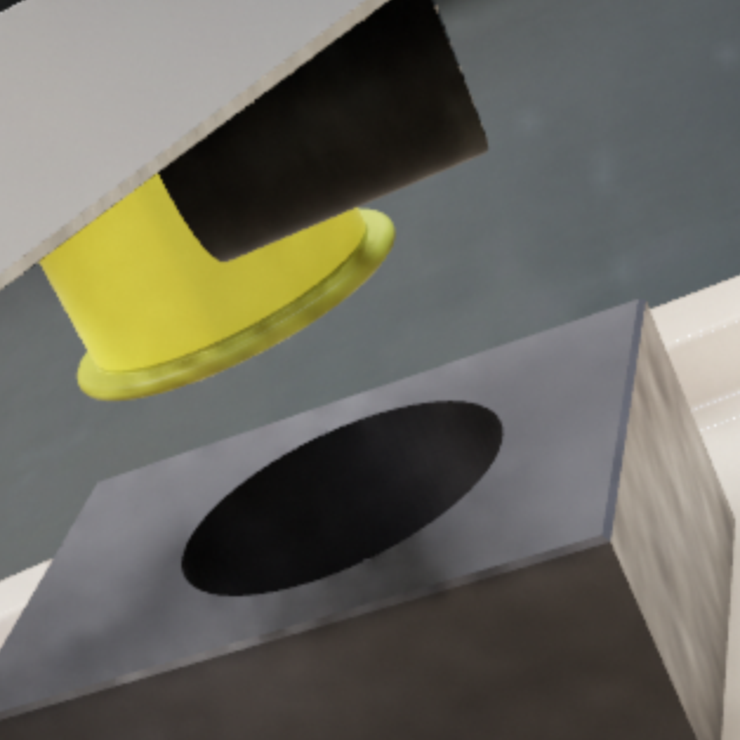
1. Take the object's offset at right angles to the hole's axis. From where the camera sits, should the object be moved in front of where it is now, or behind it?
in front

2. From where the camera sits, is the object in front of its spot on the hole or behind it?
behind

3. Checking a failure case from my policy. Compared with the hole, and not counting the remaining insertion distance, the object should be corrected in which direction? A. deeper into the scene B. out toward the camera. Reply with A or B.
B

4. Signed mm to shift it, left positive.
-1 mm
